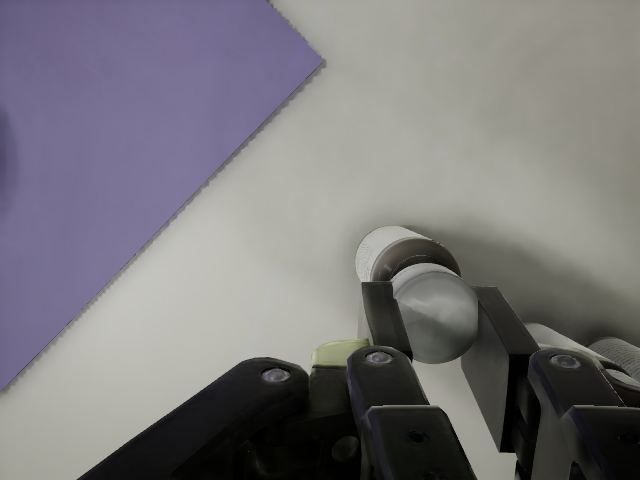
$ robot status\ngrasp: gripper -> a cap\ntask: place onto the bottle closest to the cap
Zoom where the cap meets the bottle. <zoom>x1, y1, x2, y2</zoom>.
<zoom>340, 190, 520, 370</zoom>
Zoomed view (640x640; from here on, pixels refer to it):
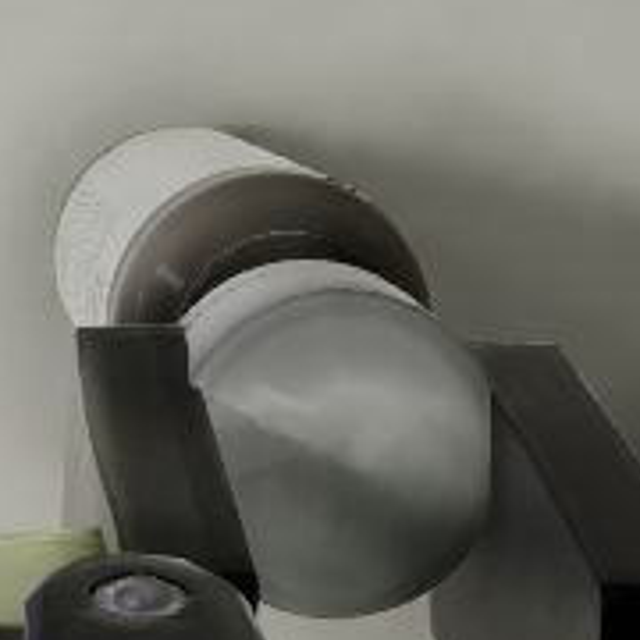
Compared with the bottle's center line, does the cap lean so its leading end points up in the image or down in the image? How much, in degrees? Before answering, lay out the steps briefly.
Leading end at [302, 416]
10 mm back along its center line: [330, 446]
If it were straight, that would be at [329, 443]
The difference has a component of 3.8 px down in the image
At about 15.62 px/mm, that's 3.8 / 15.62 = 0.2 mm
Its rear end leans asin(0.2 / 10) = 1° that way, so its leading end points up in the image
=> 1° up
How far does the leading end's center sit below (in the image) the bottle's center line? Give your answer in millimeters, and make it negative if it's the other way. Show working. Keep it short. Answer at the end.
Leading end at [302, 416], bottle at [296, 352]
Gap along the axis ≈ 7.5 mm
Pushed straight on, it lands at [284, 399]
Its miss has a component of 46.9 px down in the image
Scale that way ≈ 14.16 px/mm
Offset = 46.9 / 14.16 = 3.3 mm
=> 3.3
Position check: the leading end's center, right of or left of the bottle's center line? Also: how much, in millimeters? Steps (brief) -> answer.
Leading end at [302, 416], bottle at [296, 352]
Gap along the axis ≈ 7.5 mm
Pushed straight on, it lands at [284, 399]
Its miss has a component of 12.3 px left
Scale that way ≈ 14.22 px/mm
Offset = 12.3 / 14.22 = 0.9 mm
=> 0.9 mm left
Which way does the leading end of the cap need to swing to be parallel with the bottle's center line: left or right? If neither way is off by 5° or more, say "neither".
neither
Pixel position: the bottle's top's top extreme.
[298, 237]
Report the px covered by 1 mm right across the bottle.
14.2
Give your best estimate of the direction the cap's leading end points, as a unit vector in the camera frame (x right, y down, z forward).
[-0.04, -0.10, 0.99]
